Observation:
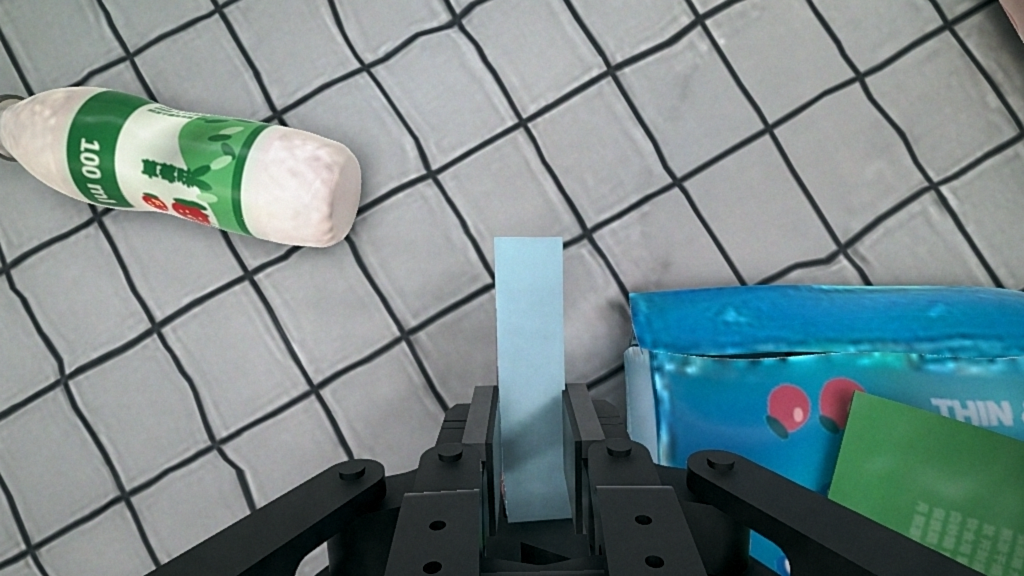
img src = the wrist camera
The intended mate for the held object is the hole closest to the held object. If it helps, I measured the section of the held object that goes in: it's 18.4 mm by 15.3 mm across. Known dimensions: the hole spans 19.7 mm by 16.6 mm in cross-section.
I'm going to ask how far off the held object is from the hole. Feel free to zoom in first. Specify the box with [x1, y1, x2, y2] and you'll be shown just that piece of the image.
[390, 206, 760, 576]
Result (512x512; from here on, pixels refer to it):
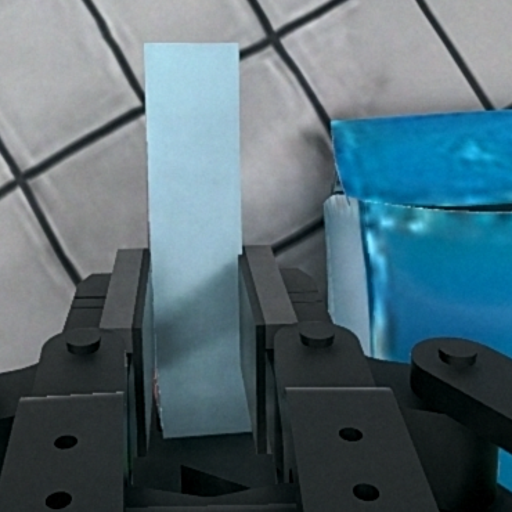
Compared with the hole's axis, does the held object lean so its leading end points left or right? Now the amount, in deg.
1° left
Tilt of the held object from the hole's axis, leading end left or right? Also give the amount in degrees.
1° left
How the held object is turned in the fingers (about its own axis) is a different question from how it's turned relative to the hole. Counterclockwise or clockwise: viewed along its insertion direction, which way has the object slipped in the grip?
It has slipped counterclockwise in the grip.
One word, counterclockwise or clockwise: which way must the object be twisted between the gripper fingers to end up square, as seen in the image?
clockwise
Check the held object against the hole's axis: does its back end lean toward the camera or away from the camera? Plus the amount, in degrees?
1° toward
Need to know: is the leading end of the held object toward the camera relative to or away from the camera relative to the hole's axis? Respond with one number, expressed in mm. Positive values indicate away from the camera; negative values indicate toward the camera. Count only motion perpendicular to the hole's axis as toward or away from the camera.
-4
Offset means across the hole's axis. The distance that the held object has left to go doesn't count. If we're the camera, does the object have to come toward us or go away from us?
away from us
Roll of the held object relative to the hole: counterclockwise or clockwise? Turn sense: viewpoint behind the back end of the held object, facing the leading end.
Counterclockwise
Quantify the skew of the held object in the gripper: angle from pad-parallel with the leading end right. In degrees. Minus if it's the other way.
0
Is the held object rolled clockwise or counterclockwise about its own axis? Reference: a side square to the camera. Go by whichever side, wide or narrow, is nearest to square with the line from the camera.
Counterclockwise
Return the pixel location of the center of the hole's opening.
[201, 407]
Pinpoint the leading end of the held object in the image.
[200, 412]
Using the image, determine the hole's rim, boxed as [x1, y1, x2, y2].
[152, 385, 250, 431]
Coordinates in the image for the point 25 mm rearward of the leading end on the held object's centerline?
[198, 297]
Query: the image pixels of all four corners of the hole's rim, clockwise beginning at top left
[155, 387], [244, 385], [250, 428], [152, 431]
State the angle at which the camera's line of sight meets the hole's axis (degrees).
59
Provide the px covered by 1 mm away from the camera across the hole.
2.6
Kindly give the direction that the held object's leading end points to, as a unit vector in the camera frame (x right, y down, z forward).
[0.03, 0.98, 0.20]
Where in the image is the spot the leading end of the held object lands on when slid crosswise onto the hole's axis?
[200, 401]
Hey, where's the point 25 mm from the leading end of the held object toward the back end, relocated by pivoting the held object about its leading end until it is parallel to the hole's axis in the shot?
[196, 296]
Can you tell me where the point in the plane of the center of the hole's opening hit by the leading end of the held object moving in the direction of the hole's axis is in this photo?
[201, 418]
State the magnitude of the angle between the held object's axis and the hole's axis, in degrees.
1
